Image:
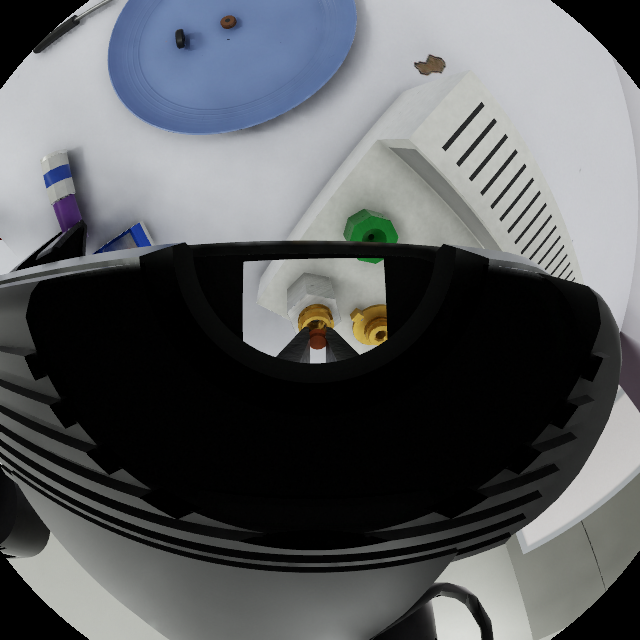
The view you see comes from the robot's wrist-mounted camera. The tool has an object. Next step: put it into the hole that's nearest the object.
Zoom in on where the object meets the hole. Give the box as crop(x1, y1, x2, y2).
crop(260, 280, 360, 380)
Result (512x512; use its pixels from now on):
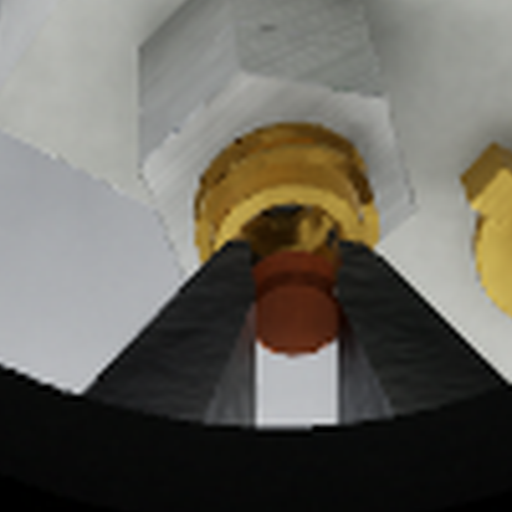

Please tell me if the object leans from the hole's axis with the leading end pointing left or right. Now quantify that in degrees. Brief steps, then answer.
Leading end at (294, 287)
10 mm back along its center line: (295, 336)
If it were straight, that would be at (303, 343)
The difference has a component of 6.5 px left
At about 8.87 px/mm, that's 6.5 / 8.87 = 0.7 mm
Its tail end leans asin(0.7 / 10) = 4° that way, so its leading end points right
Answer: right, 4 degrees

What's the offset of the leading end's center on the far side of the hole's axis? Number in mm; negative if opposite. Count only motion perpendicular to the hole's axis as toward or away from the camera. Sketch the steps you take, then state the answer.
Leading end at (294, 287), hole at (290, 249)
Gap along the axis ≈ 12.4 mm
Pushed straight in, it lands at (285, 224)
Its miss has a component of 24.8 px closer to the camera
Scale that way ≈ 6.25 px/mm
Offset = 24.8 / 6.25 = 4.0 mm
Answer: -4.0

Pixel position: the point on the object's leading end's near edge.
(288, 244)

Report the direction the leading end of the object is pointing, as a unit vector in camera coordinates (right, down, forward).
[-0.02, -0.50, 0.87]
